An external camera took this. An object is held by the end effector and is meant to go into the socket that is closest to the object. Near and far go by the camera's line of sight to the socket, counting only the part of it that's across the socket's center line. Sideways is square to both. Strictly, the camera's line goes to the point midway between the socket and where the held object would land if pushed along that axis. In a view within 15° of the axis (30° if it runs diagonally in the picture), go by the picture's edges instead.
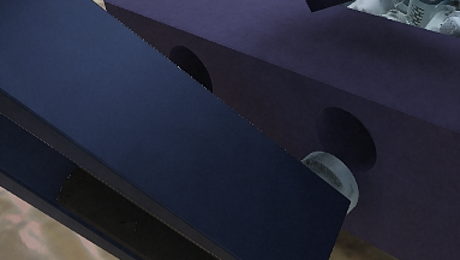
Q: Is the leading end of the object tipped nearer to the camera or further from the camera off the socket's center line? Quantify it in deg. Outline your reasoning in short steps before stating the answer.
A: If it were straight, the object would be seen about 57° from end-on
It's seen about 52° from end-on
Its tail end leans 57 - 52 = 5° nearer to the camera, so its leading end points further from the camera
So: 5° further

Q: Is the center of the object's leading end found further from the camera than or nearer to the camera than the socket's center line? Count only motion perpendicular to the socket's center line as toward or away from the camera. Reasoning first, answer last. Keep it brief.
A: Leading end at (331, 180), socket at (345, 140)
Gap along the axis ≈ 3.0 mm
Pushed straight in, it lands at (338, 174)
Its miss has a component of 27.2 px further from the camera
Scale that way ≈ 2.3 px/mm
Offset = 27.2 / 2.3 = 11.8 mm
So: further

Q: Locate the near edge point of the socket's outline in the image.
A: (362, 123)

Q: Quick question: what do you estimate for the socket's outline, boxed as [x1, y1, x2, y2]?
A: [315, 106, 376, 172]

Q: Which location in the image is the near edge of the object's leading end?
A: (348, 166)

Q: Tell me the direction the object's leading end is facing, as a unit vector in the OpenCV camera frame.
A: [0.57, -0.38, 0.73]

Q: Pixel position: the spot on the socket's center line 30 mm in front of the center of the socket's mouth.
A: (258, 217)

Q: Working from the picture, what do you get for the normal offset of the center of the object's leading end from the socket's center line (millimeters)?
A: 12.9
